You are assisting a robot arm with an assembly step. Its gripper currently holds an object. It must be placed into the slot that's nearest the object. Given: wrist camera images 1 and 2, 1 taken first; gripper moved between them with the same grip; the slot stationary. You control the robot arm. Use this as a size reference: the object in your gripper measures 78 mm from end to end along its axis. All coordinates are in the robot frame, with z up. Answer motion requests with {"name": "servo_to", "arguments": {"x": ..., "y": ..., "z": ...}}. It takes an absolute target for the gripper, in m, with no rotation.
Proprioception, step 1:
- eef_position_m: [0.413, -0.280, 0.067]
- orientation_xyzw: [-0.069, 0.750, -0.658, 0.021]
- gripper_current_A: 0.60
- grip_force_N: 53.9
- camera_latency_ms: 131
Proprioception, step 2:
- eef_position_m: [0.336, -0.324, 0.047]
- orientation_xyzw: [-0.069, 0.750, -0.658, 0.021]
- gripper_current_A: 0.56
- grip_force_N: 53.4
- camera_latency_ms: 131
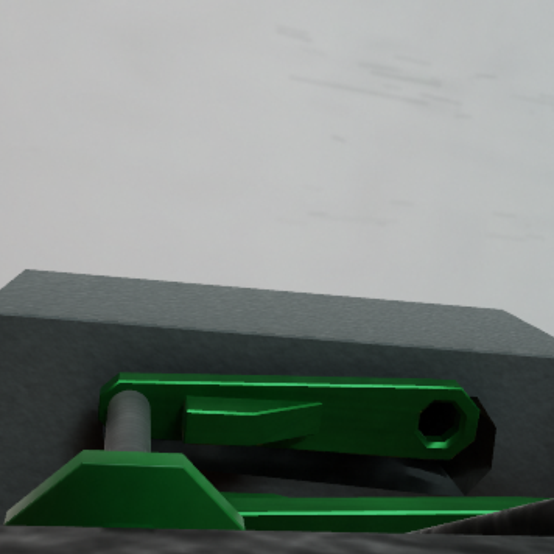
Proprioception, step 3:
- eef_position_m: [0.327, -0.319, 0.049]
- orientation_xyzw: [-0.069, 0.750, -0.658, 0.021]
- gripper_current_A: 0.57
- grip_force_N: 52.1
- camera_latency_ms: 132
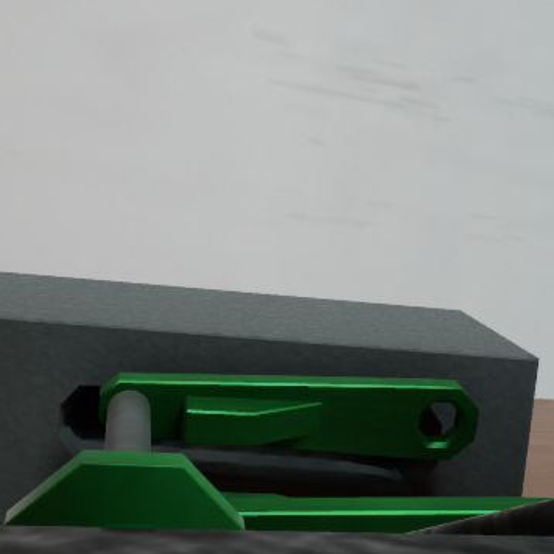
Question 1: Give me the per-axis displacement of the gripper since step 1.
[-0.086, -0.039, -0.018]
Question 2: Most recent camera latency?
132 ms
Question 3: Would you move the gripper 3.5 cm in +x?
{"name": "servo_to", "arguments": {"x": 0.362, "y": -0.319, "z": 0.049}}
